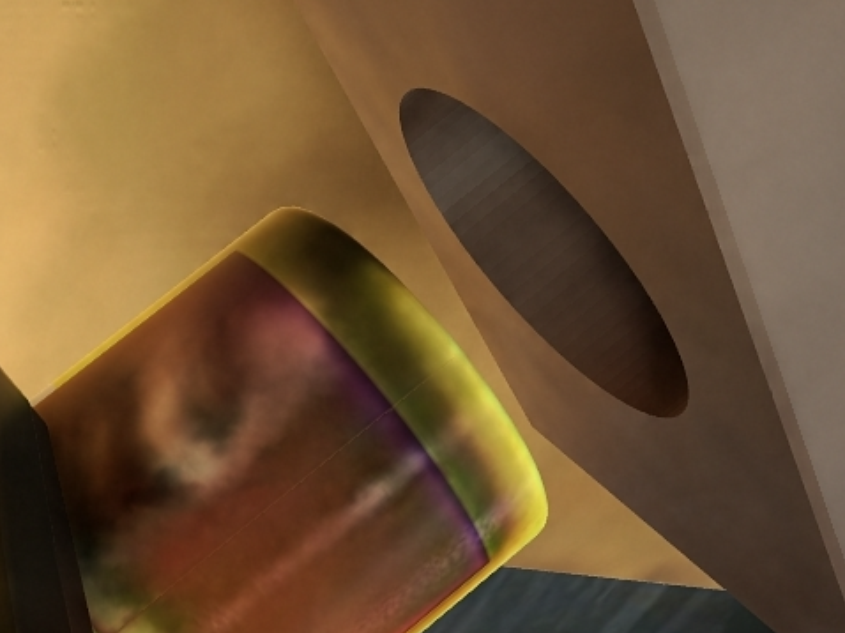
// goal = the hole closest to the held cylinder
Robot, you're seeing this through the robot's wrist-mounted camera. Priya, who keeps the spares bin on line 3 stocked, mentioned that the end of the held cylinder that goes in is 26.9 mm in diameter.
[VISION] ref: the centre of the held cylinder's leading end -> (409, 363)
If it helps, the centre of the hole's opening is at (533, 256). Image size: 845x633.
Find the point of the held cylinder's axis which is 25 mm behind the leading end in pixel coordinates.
(108, 606)
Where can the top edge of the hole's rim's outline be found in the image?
(400, 100)
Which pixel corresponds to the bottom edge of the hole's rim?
(672, 418)
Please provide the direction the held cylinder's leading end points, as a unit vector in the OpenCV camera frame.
[0.78, -0.61, 0.11]
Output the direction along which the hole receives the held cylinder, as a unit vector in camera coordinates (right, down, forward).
[0.78, -0.62, 0.03]
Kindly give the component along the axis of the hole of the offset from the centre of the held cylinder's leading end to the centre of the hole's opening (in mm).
11.8 mm
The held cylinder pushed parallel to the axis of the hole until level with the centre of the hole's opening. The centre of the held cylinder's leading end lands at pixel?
(548, 252)
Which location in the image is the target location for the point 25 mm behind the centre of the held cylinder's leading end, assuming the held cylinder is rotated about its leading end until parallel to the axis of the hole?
(111, 603)
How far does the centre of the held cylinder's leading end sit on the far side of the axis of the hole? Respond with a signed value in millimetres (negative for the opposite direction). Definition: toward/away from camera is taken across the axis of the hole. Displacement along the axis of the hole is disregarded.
-3.4
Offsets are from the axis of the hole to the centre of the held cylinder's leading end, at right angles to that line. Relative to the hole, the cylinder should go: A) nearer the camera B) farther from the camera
B
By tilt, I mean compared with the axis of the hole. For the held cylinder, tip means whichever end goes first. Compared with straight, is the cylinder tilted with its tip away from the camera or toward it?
It's tilted with its tip away from the camera.
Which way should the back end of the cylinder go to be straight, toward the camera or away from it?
Away from the camera, by 5°.
